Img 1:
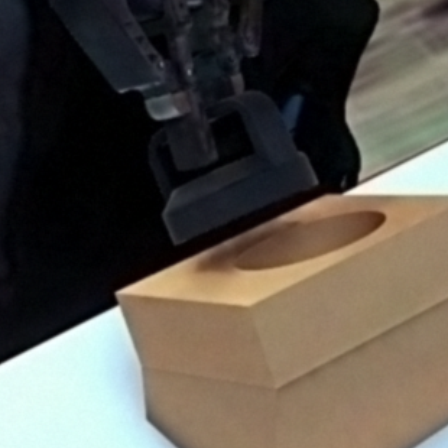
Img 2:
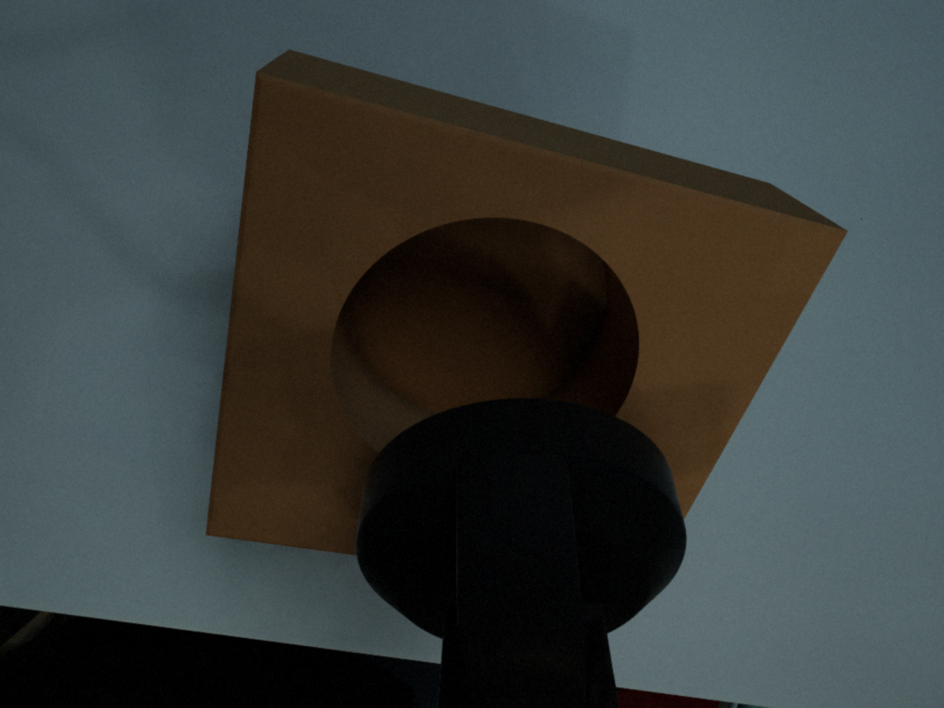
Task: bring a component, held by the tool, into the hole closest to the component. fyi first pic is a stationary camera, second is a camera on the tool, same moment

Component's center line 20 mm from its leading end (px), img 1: (230, 176)

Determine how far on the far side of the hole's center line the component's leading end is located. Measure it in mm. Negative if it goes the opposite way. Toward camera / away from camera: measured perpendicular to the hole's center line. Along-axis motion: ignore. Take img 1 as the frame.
+15.9

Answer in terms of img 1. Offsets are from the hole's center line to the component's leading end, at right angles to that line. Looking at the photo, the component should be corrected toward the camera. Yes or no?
Yes
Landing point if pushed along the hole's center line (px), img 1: (258, 249)

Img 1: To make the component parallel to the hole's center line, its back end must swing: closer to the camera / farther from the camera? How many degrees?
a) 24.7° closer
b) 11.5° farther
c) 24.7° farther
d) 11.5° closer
d

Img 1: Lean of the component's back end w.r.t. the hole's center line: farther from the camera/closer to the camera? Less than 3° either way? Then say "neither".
Farther
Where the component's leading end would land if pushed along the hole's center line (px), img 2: (507, 457)
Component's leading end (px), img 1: (246, 214)

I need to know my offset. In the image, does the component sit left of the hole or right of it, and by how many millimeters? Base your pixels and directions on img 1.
Left of it, 24.8 mm

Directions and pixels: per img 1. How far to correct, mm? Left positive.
-24.8 mm
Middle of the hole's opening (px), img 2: (487, 366)
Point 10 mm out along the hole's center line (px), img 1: (303, 220)

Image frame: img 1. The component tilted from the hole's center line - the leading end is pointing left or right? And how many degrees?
5.3° right

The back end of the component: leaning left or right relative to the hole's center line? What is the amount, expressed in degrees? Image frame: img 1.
5.3° left
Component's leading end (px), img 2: (516, 504)
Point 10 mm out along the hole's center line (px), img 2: (491, 388)
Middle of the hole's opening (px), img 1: (310, 240)

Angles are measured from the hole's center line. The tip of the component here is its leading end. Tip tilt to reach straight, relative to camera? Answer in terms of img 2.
10.9° away from the camera.

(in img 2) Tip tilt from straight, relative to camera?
10.9° toward the camera.
